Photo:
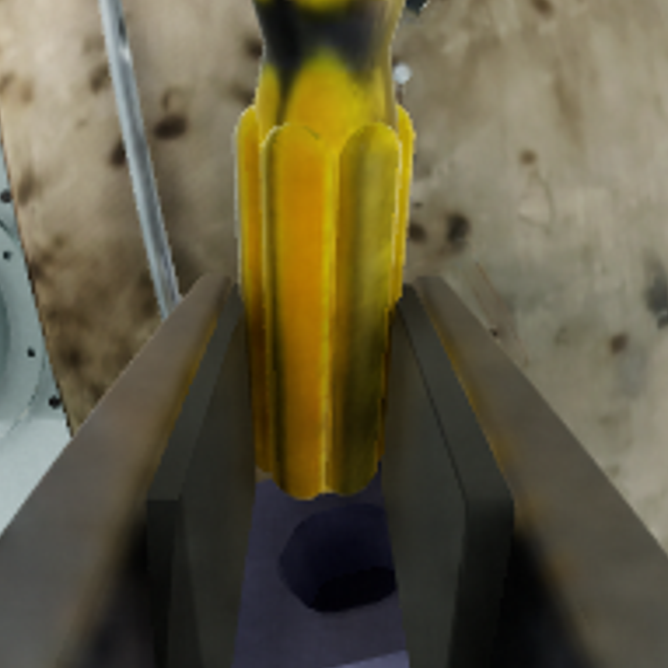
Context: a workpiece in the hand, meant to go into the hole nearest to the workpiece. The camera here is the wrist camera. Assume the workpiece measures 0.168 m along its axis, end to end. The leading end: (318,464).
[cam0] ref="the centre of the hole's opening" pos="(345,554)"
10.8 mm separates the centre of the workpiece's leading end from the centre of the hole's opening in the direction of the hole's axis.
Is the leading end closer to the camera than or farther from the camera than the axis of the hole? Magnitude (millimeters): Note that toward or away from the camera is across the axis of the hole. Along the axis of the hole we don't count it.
Farther, 8.1 mm
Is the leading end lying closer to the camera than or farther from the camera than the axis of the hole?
Farther
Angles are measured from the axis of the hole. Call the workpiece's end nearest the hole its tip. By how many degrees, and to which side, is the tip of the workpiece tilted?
13° to the left
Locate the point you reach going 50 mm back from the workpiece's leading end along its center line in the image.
(325,102)
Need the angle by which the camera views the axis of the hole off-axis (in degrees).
40 degrees
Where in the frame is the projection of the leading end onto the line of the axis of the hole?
(329,504)
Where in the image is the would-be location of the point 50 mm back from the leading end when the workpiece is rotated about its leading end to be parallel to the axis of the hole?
(215,113)
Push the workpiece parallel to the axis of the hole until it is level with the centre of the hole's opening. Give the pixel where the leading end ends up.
(334,515)
